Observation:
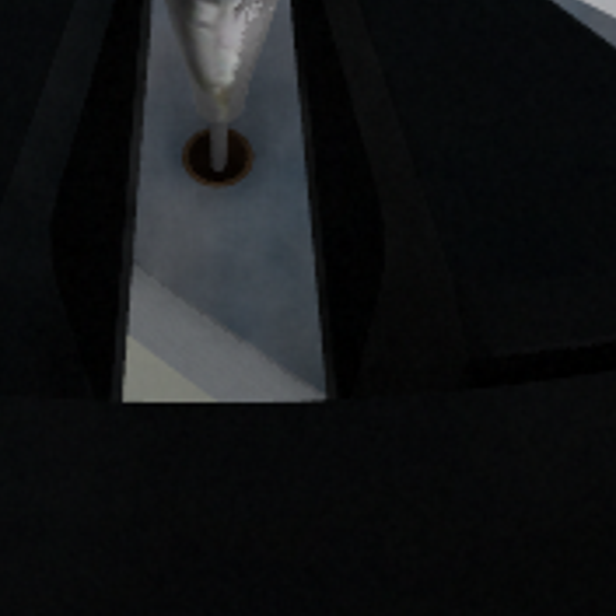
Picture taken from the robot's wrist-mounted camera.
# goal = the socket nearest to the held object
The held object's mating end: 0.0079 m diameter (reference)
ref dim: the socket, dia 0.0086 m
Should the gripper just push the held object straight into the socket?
No. Move the held object 1.8 mm away from the camera. Then push it straight in.

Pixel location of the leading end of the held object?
(218, 165)

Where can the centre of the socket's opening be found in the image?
(217, 156)

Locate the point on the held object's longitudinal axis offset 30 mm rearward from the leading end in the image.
(219, 55)

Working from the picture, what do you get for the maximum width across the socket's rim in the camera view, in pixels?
59 px

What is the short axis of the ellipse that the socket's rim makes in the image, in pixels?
49 px

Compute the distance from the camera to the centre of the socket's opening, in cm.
17.0 cm

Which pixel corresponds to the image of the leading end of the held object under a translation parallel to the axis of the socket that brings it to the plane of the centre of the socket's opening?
(218, 167)
